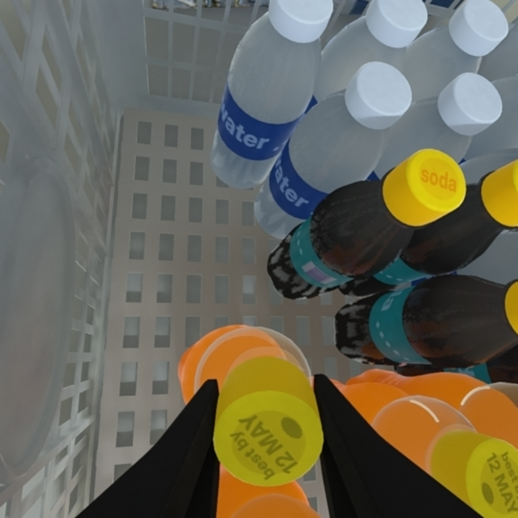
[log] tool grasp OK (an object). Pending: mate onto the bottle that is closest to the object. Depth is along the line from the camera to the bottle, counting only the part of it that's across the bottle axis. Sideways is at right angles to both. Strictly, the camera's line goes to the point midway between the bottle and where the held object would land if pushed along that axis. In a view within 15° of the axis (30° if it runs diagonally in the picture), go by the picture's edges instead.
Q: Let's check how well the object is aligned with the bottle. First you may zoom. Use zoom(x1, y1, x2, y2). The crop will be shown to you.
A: zoom(150, 280, 350, 480)
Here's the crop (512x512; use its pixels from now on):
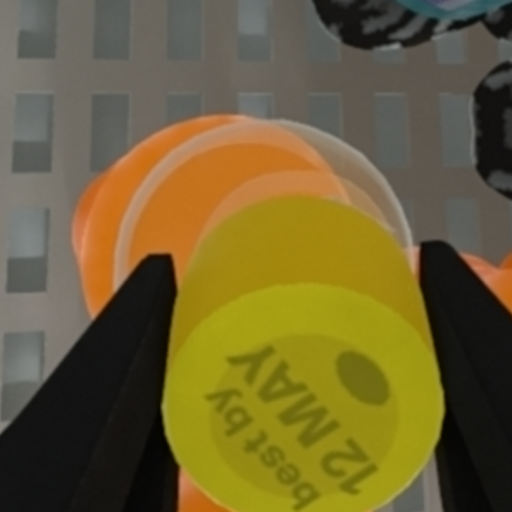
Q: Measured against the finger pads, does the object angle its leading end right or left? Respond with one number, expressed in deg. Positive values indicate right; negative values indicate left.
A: -1
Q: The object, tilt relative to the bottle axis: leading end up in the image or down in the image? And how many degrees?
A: up, 30°
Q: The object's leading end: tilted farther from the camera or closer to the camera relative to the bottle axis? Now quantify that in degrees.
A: farther, 2°
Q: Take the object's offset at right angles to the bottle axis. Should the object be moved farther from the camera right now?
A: Yes
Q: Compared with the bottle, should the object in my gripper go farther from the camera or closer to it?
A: It should go farther from the camera.
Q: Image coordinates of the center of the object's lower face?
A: [298, 304]
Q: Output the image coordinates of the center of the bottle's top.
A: [331, 292]
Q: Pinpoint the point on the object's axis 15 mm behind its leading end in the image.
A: [302, 391]
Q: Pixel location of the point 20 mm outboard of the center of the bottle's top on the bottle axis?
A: [386, 310]
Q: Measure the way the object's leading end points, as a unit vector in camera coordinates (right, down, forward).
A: [-0.01, -0.22, 0.98]
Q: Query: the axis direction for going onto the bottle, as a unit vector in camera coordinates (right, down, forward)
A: [-0.24, 0.24, 0.94]
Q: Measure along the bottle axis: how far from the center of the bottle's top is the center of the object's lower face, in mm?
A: 8 mm
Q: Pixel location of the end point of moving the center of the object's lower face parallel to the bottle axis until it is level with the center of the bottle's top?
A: [280, 296]
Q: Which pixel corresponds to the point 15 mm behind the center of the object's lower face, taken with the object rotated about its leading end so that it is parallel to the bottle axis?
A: [336, 320]
